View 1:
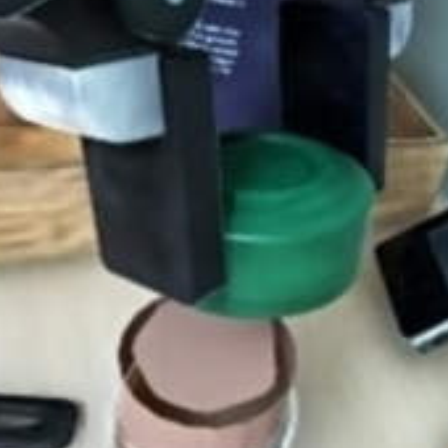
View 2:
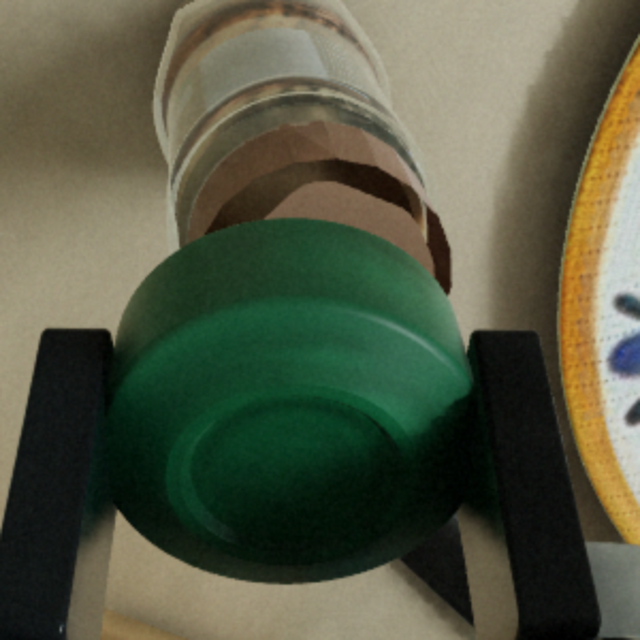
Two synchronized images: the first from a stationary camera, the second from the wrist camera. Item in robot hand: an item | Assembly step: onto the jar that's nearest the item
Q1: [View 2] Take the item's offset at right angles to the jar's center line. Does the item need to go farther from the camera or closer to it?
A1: Farther from the camera, by 3.3 mm.
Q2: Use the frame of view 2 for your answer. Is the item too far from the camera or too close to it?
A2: Too close to the camera, by 3.3 mm.
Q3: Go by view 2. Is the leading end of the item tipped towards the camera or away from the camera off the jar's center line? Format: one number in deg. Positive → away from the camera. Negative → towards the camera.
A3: -10
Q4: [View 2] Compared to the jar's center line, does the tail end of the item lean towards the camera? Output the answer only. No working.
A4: No
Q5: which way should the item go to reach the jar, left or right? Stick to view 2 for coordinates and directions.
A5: right
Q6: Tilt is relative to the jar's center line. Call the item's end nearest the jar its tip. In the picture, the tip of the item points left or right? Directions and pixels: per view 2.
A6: right
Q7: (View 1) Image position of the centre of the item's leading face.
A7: (255,252)
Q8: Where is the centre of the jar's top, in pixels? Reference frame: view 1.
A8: (209,346)
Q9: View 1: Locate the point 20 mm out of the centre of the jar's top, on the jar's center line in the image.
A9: (218,277)
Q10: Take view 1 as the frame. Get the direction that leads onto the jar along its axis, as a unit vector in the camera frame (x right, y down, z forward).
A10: [-0.21, 0.76, 0.61]
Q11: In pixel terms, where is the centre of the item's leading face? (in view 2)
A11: (289,361)
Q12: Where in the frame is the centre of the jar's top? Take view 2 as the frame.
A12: (326,288)
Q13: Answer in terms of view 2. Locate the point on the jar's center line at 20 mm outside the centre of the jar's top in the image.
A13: (346,359)
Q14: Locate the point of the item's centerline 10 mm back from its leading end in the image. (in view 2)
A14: (290,419)
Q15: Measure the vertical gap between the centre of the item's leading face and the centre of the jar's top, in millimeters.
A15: 23.1
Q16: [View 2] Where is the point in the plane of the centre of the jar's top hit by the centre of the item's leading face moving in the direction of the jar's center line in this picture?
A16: (272,278)
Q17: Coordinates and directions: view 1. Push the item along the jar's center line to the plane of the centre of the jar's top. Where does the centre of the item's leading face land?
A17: (240,332)
